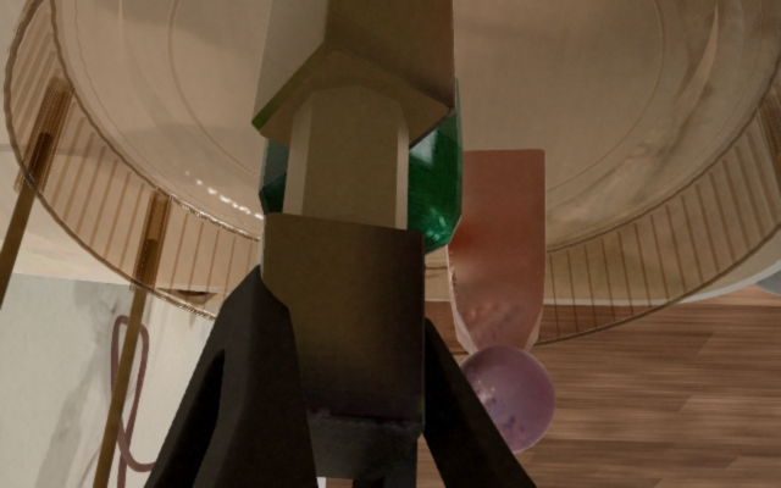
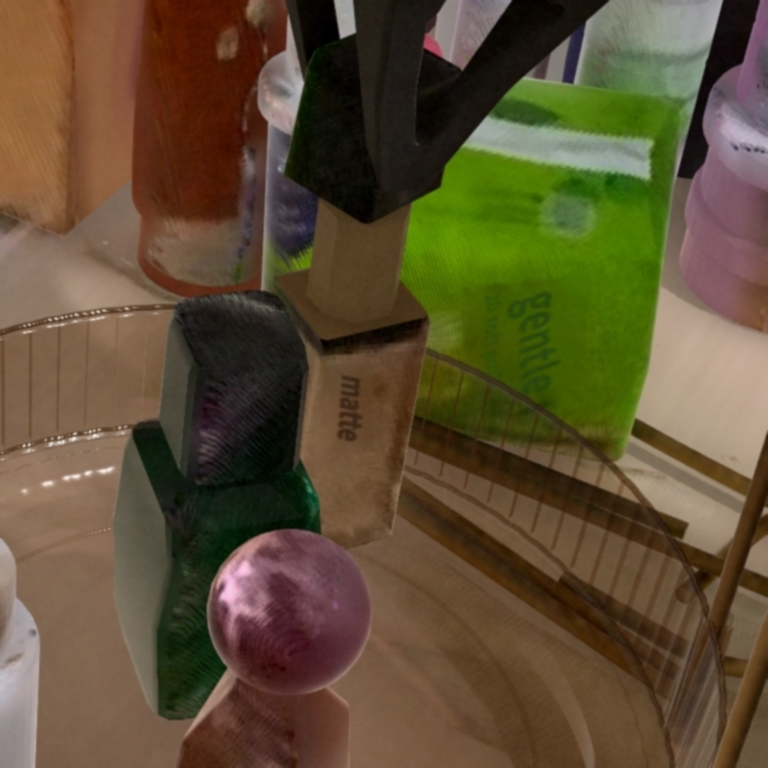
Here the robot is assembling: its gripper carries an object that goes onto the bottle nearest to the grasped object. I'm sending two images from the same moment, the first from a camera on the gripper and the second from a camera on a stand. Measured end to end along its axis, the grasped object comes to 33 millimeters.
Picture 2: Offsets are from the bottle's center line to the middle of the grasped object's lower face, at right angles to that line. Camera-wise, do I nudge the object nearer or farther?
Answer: nearer
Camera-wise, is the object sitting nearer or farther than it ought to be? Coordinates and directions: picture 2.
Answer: farther
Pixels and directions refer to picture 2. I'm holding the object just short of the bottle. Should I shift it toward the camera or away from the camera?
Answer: I should shift it toward the camera.
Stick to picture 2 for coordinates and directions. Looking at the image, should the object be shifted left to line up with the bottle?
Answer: No
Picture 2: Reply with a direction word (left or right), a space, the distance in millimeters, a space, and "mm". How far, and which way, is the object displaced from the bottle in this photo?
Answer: left 1.6 mm
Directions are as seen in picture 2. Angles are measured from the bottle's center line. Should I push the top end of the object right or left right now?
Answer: Left
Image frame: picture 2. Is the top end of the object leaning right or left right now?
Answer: Right
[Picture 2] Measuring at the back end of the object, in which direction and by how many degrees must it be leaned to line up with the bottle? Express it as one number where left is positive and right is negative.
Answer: +3°
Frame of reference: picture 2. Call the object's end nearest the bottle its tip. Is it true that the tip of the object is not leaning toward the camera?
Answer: No
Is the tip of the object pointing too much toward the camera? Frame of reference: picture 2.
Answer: Yes
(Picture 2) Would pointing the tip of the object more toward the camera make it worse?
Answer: Yes
